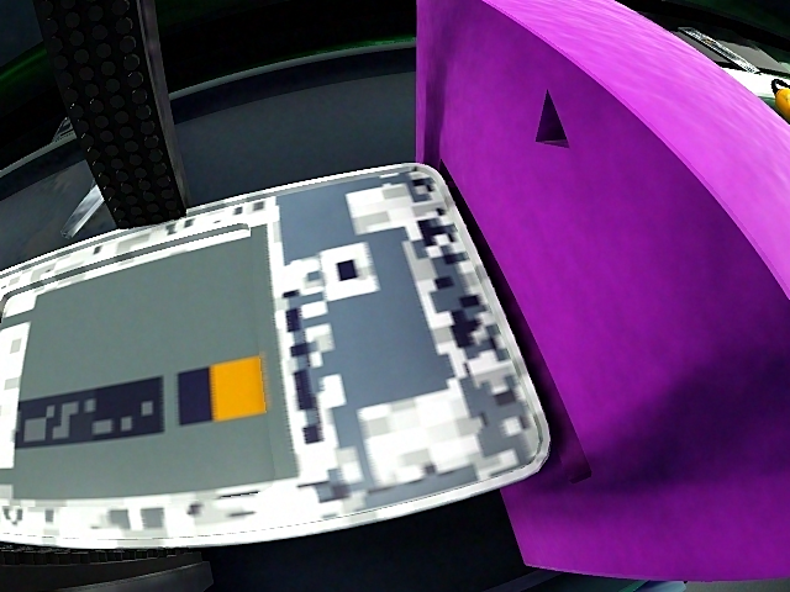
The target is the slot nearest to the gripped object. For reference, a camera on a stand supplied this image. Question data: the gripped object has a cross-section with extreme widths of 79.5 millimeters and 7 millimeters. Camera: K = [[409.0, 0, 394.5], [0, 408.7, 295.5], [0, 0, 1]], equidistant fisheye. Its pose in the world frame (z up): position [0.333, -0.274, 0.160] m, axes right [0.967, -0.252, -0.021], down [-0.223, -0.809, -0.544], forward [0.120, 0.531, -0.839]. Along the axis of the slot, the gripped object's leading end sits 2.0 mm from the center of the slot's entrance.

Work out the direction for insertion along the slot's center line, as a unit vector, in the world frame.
[1.00, 0.00, 0.00]

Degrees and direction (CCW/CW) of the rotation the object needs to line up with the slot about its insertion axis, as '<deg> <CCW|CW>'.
2.9 CCW

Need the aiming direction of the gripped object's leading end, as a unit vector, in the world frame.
[1.00, -0.01, -0.02]

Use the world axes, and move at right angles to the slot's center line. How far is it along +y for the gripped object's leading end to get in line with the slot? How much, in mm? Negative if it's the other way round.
-2

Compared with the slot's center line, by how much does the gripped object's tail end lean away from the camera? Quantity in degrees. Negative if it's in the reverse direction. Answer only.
-0.5

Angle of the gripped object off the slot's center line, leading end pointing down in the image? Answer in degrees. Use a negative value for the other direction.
1.0

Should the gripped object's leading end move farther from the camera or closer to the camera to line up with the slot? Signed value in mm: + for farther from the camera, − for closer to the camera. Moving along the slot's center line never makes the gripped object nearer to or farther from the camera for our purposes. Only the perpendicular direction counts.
-1

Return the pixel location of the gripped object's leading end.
[488, 288]

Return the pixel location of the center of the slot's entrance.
[501, 294]

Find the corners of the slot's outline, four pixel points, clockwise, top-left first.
[440, 157], [593, 475], [570, 485], [438, 187]

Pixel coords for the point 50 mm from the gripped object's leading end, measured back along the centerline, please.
[255, 338]

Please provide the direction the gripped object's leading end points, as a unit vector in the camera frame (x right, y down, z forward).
[0.97, -0.21, 0.13]

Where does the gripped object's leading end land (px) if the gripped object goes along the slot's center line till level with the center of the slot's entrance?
[497, 285]
